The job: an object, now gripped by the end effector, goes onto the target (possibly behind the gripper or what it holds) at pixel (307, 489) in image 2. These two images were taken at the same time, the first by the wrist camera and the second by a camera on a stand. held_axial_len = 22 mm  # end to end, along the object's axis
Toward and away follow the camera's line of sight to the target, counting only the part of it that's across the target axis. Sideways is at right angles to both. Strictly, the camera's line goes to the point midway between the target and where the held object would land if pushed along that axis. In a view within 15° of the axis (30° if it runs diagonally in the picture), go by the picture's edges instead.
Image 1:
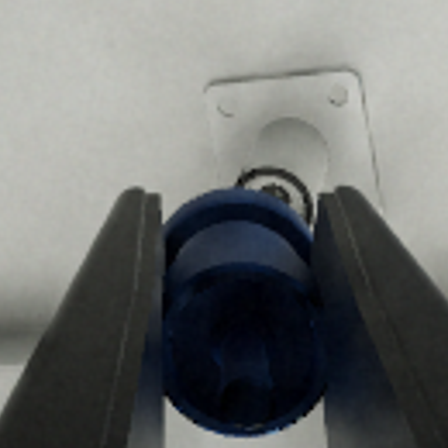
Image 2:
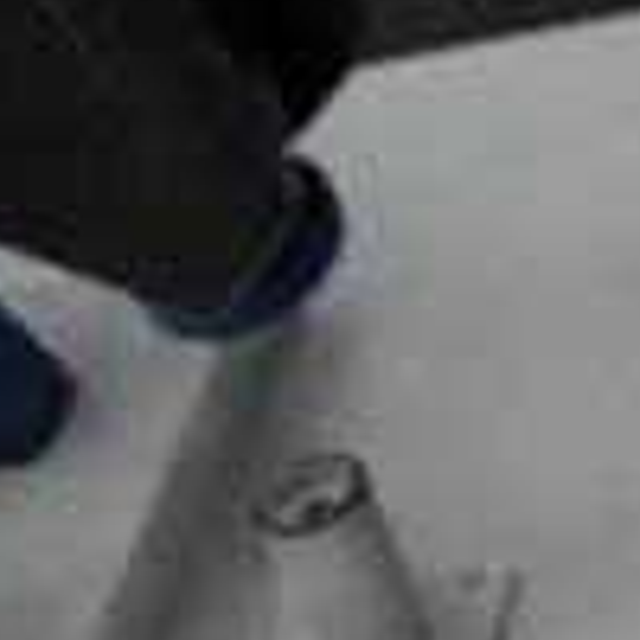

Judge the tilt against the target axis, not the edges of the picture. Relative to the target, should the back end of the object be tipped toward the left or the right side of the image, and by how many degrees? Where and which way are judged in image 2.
Toward the right side, 5 degrees

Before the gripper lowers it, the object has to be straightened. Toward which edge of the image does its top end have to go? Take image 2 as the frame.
Right

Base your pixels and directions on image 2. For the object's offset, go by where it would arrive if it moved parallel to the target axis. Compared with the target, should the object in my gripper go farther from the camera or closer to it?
It should go farther from the camera.

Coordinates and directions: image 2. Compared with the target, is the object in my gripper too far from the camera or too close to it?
It's too close to the camera.

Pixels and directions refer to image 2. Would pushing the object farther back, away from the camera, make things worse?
No

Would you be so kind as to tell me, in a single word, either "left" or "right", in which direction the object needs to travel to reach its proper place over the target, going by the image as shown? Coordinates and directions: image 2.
left

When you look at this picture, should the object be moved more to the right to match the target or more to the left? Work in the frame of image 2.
left

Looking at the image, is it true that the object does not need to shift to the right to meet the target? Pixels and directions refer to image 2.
Yes

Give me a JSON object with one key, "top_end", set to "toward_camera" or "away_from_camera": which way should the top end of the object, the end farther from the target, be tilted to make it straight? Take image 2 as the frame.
{"top_end": "away_from_camera"}

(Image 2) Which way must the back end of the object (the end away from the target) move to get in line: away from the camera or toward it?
Away from the camera
